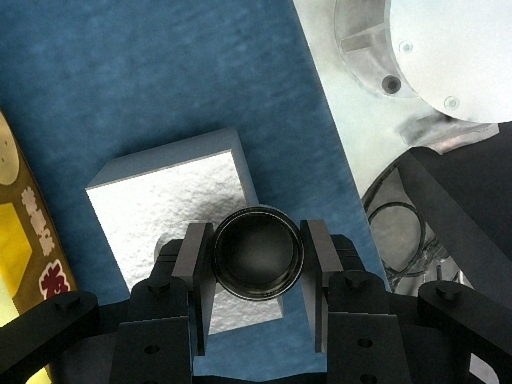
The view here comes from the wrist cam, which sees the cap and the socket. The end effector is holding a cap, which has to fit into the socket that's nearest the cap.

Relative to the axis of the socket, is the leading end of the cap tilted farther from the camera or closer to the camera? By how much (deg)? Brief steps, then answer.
Leading end at [257, 246]
10 mm back along its center line: [257, 253]
If it were straight, that would be at [257, 262]
The difference has a component of 8.4 px closer to the camera
At about 3.07 px/mm, that's 8.4 / 3.07 = 2.7 mm
Its rear end leans asin(2.7 / 10) = 16° that way, so its leading end points farther from the camera
Answer: farther, 16°
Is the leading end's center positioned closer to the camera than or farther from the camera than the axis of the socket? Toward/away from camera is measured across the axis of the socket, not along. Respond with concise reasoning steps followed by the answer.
Leading end at [257, 246], socket at [197, 259]
Gap along the axis ≈ 5.7 mm
Pushed straight in, it lands at [257, 238]
Its miss has a component of 27.8 px closer to the camera
Scale that way ≈ 2.78 px/mm
Offset = 27.8 / 2.78 = 10.0 mm
Answer: closer
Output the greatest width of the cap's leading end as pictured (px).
87 px
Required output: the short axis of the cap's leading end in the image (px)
85 px
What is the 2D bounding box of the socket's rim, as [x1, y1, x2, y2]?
[153, 219, 241, 297]
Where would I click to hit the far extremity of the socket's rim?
[194, 296]
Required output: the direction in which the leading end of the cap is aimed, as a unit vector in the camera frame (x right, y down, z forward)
[0.00, -0.09, 1.00]
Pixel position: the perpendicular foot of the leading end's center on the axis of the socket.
[195, 268]
